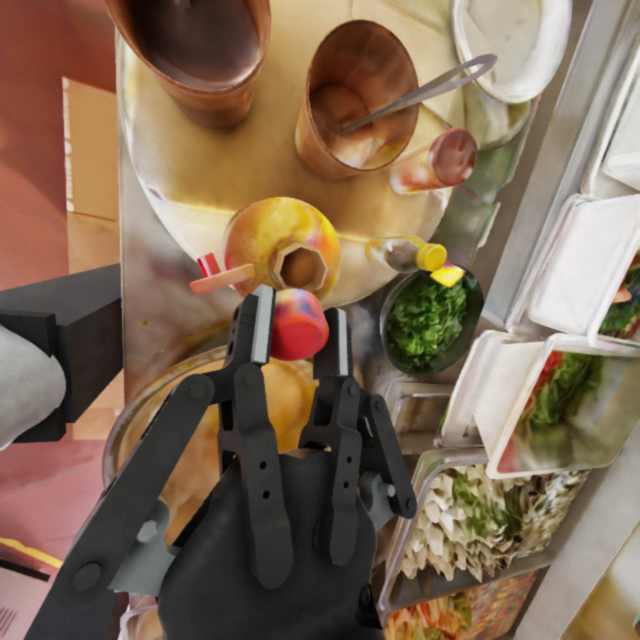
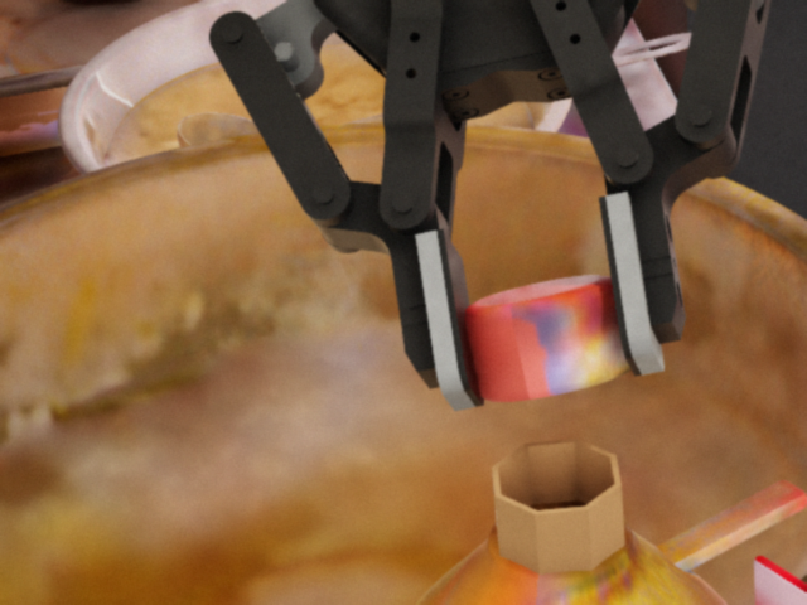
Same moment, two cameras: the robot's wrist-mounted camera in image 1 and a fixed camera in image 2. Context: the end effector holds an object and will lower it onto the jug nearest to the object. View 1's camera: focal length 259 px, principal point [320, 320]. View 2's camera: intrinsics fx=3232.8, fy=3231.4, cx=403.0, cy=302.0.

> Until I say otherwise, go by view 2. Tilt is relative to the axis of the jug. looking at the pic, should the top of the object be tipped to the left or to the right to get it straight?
right

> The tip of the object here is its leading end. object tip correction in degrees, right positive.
-9

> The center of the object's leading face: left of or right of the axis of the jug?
right

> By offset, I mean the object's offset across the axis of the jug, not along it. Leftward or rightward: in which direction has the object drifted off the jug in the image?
Rightward

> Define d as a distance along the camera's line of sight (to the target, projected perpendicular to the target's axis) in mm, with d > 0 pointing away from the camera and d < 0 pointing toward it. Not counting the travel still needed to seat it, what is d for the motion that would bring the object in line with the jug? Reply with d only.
-23.9

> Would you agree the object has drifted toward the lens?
No

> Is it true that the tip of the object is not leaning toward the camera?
No

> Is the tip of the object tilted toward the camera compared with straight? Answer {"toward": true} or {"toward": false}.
{"toward": true}
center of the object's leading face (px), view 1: [289, 312]
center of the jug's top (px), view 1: [303, 271]
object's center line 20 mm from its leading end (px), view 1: [295, 339]
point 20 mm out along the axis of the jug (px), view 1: [311, 276]
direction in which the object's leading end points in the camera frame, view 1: [-0.24, -0.69, 0.68]
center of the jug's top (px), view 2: [555, 475]
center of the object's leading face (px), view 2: [558, 383]
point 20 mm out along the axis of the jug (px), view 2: [551, 400]
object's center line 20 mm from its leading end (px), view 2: [539, 298]
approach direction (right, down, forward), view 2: [0.08, 0.85, 0.52]
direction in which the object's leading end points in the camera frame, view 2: [0.22, 0.97, 0.11]
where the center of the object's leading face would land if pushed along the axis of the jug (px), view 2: [560, 415]
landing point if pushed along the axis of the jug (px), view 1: [287, 308]

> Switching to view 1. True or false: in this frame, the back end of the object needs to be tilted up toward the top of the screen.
True
